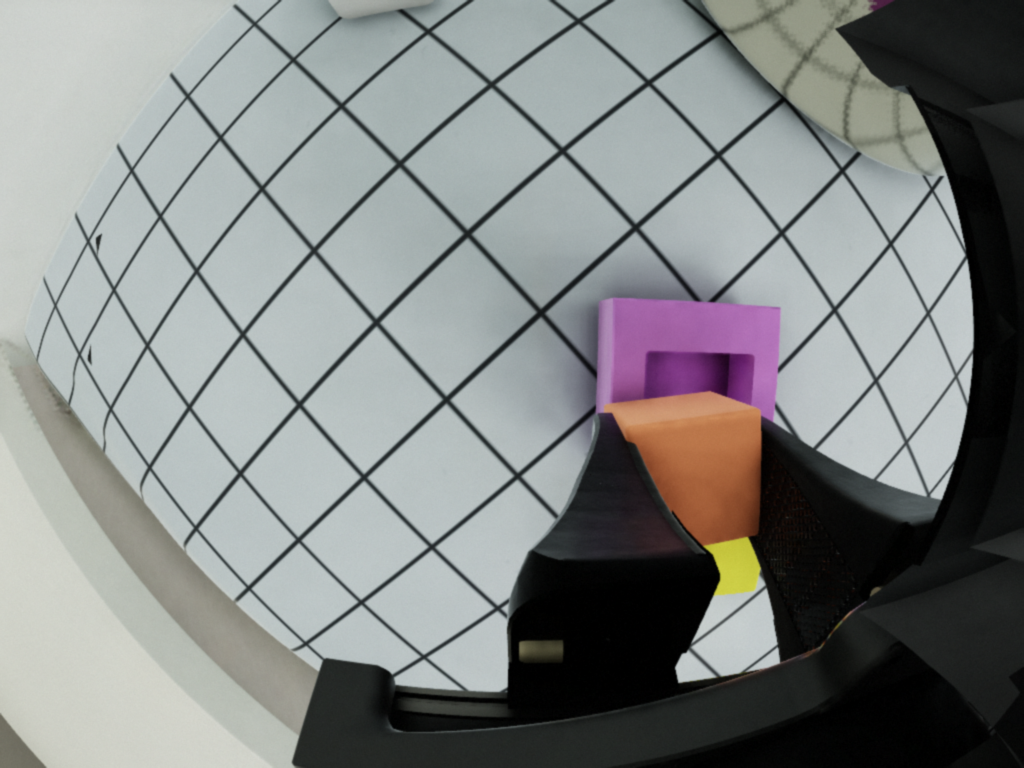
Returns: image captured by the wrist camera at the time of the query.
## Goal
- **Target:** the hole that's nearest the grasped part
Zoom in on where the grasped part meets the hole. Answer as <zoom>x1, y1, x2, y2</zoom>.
<zoom>470, 260, 760, 550</zoom>
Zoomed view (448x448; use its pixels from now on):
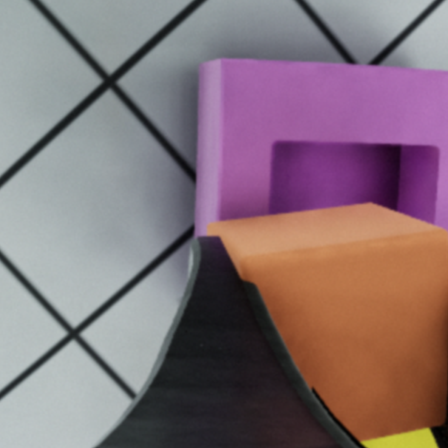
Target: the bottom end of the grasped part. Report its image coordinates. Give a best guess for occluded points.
(296, 295)
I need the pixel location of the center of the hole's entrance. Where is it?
(354, 231)
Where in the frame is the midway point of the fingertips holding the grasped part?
(315, 278)
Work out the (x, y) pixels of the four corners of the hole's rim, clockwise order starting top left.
(271, 140), (440, 145), (424, 314), (261, 318)
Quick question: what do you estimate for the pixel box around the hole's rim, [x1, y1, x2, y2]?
[261, 140, 440, 318]
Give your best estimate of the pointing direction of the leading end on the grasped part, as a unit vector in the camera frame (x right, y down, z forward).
[0.03, -0.11, 0.99]
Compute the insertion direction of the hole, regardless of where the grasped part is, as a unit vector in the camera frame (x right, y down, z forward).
[0.04, -0.14, 0.99]
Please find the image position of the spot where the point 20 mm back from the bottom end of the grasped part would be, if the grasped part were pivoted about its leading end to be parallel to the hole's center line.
(326, 327)
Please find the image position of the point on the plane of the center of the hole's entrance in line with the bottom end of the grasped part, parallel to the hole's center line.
(295, 294)
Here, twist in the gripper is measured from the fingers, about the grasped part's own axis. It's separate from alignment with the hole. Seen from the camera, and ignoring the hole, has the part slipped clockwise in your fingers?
No
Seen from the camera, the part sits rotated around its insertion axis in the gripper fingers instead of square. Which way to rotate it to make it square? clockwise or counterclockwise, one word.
clockwise
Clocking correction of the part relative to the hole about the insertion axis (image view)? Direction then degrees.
CW 7 deg
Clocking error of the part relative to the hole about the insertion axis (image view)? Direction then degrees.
CCW 7 deg
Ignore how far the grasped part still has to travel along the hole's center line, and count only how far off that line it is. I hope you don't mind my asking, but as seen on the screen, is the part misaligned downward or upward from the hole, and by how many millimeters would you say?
Downward, 13 mm
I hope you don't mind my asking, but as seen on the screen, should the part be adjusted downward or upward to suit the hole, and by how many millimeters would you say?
Upward, 13 mm
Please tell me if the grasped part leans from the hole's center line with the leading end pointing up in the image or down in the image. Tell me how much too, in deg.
1 degree down
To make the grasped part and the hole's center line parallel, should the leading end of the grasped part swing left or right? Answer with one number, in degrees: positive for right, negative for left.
1
